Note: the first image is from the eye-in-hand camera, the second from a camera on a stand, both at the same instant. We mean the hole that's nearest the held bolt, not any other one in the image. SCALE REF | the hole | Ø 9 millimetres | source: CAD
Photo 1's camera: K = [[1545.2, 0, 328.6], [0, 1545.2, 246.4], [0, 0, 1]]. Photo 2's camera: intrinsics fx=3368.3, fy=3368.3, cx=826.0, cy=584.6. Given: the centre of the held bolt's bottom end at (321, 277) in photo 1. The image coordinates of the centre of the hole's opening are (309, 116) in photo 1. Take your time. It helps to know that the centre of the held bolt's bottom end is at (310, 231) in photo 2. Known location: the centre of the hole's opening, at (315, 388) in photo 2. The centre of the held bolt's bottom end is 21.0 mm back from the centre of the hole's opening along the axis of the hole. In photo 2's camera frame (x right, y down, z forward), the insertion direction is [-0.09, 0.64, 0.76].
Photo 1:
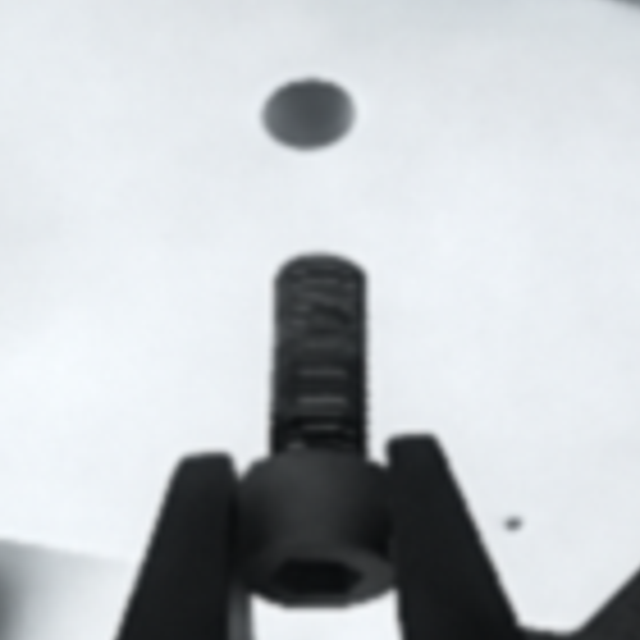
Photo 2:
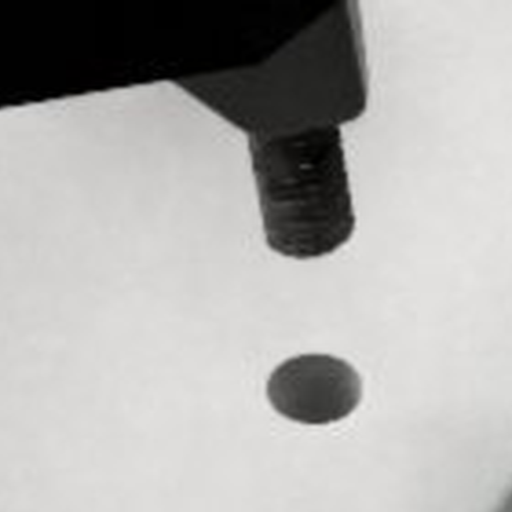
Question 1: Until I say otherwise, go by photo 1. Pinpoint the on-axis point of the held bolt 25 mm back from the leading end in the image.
(317, 539)
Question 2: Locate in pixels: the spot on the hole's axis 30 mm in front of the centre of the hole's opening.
(324, 357)
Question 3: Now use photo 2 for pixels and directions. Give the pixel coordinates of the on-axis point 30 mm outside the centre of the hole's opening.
(307, 158)
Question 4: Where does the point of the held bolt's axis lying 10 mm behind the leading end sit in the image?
(295, 145)
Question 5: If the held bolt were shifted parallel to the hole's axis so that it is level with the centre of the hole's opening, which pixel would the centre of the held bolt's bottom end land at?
(315, 389)
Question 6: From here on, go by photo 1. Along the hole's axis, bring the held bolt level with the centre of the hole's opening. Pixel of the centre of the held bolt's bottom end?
(310, 115)
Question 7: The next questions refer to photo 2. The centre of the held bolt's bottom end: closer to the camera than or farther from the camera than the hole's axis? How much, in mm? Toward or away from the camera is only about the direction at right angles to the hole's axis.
closer, 0.1 mm
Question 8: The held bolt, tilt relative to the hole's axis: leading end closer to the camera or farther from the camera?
closer
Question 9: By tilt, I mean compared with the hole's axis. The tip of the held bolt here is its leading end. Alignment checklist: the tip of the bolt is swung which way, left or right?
right
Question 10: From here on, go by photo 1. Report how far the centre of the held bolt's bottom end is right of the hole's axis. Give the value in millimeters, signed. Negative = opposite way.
0.1
